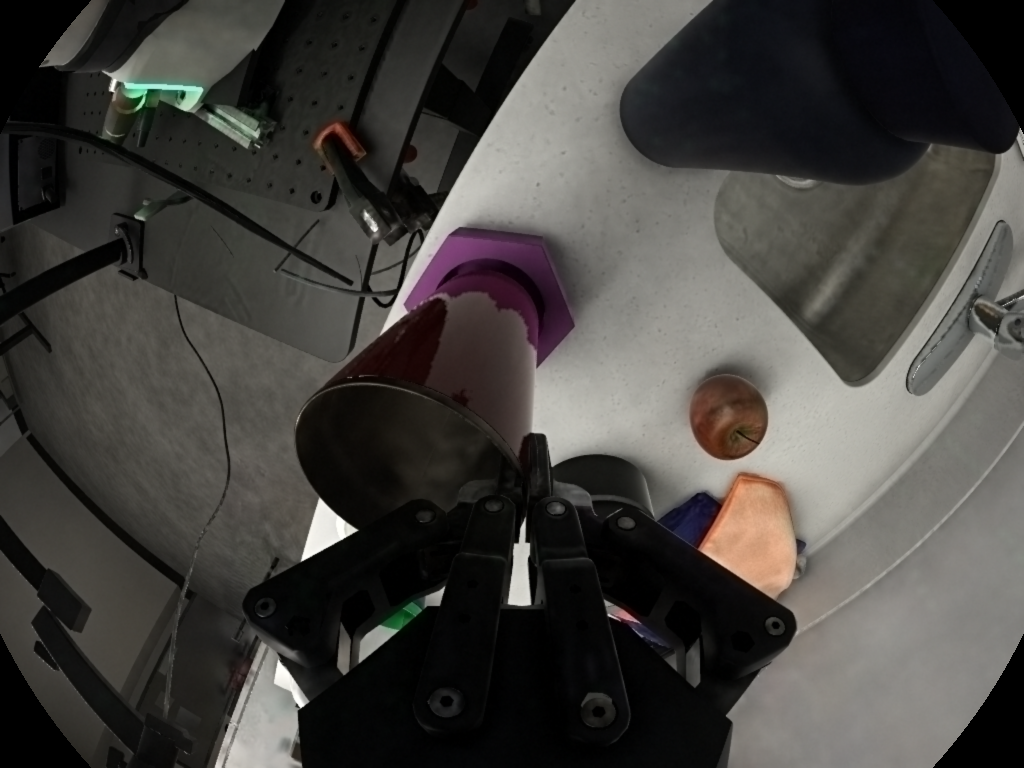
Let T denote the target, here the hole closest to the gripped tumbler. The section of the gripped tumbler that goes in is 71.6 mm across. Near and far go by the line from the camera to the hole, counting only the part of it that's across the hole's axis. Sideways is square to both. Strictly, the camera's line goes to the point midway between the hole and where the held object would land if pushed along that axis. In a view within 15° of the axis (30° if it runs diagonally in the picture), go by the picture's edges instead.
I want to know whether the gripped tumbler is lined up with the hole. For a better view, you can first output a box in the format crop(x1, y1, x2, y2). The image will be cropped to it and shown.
crop(270, 220, 660, 610)
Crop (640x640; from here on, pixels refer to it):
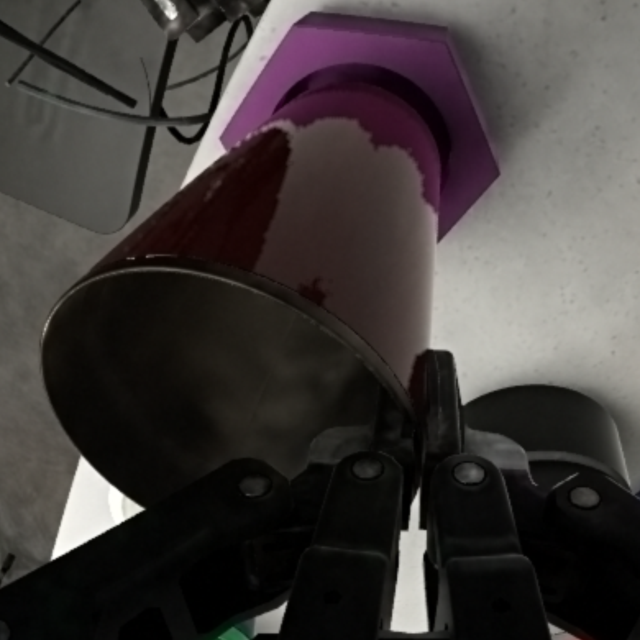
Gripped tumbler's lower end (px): (351, 166)
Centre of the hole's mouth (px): (356, 154)
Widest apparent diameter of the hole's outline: 187 px
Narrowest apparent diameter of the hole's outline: 172 px
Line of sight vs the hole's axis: 22°
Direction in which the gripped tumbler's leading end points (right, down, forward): [0.15, -0.54, 0.83]
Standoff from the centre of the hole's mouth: 4 mm
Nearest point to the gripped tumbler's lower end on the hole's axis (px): (355, 158)
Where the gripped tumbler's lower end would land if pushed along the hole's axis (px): (353, 162)
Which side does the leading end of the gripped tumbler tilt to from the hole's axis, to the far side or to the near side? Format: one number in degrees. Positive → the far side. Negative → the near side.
-3
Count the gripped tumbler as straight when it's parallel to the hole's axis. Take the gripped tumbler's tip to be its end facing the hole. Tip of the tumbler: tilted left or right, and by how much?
Right by 3°
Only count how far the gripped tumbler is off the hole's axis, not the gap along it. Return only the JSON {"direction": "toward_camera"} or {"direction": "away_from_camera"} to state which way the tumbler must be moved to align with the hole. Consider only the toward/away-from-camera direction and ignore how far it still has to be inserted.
{"direction": "toward_camera"}
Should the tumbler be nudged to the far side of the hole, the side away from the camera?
No
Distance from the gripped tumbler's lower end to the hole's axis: 3 mm
